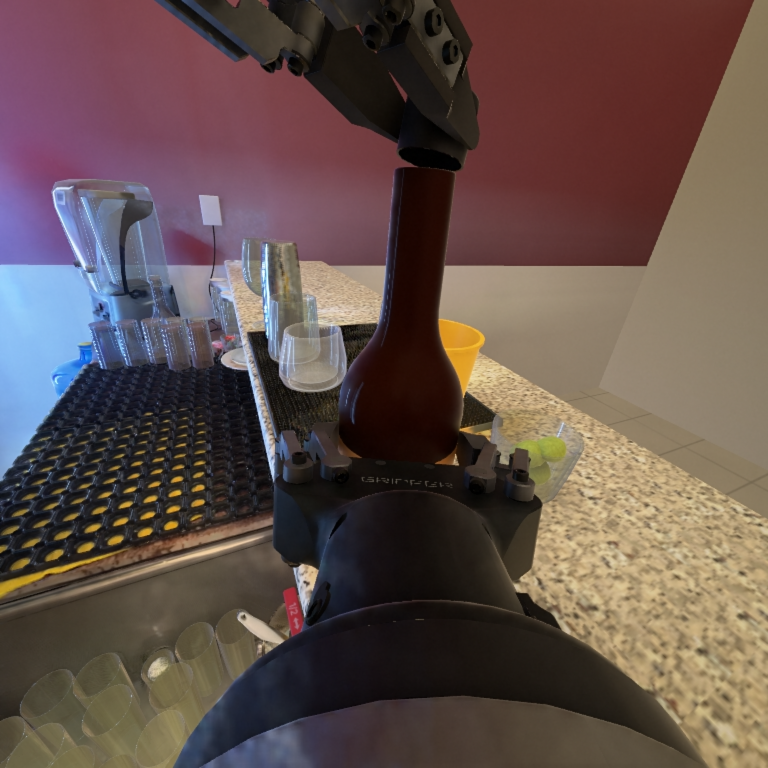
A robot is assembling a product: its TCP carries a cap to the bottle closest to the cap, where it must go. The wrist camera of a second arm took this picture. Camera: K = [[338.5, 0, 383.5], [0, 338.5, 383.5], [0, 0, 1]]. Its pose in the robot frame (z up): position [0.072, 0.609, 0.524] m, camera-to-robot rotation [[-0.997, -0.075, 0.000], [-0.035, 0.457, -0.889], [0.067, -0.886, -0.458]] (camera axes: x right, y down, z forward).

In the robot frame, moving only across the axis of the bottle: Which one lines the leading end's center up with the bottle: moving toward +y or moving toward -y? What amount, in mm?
Can't tell exactly from this view: somewhere between 3.0 mm -y and 12.0 mm +y. A closer look or another angle would help.

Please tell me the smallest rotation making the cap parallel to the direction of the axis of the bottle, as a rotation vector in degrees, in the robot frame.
[-7, 8, 0]

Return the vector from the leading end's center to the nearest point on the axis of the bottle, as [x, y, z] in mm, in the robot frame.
[1.7, 1.1, 0.0]

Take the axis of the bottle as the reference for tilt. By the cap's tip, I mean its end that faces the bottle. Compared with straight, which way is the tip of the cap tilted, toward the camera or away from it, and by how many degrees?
Toward the camera, 8°

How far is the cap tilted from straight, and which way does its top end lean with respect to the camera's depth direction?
8 degrees, top end away from the camera

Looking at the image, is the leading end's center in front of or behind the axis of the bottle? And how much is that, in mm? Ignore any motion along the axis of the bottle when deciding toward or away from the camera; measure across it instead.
Can't tell exactly from this view: probably between 6.0 mm in front and 12.0 mm behind. A closer look or another angle would help.

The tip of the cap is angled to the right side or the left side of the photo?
It is angled to the left side.

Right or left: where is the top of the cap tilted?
right
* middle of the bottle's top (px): (425, 170)
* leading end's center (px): (429, 160)
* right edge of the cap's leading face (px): (463, 168)
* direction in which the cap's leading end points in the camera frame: [-0.21, 0.92, 0.33]
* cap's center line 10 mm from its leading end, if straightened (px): (432, 133)
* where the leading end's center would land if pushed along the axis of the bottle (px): (428, 171)
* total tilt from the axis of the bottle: 11 degrees
